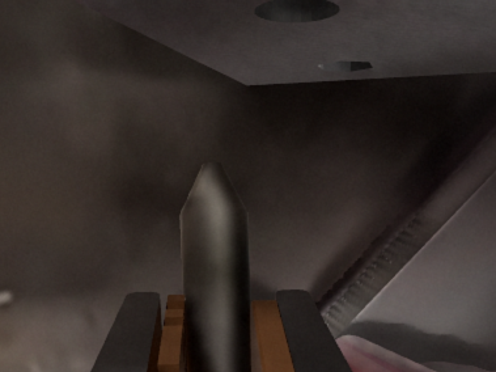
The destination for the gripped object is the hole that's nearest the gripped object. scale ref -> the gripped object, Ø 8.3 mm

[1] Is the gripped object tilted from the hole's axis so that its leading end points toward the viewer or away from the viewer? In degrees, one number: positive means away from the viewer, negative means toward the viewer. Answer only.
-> 11

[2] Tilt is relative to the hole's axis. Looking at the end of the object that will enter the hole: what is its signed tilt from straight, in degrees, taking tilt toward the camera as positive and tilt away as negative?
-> -11°

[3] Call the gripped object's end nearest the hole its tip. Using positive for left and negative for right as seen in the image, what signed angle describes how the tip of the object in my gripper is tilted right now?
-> 3°

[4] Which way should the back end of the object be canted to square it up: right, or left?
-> It should be canted left.

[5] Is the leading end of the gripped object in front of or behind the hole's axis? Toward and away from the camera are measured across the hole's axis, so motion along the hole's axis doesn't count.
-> behind
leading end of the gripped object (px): (212, 164)
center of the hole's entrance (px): (296, 11)
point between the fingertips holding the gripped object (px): (218, 349)
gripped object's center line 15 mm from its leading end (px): (216, 286)
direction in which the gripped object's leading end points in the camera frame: [-0.03, -1.00, -0.03]
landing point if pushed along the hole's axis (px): (212, 25)
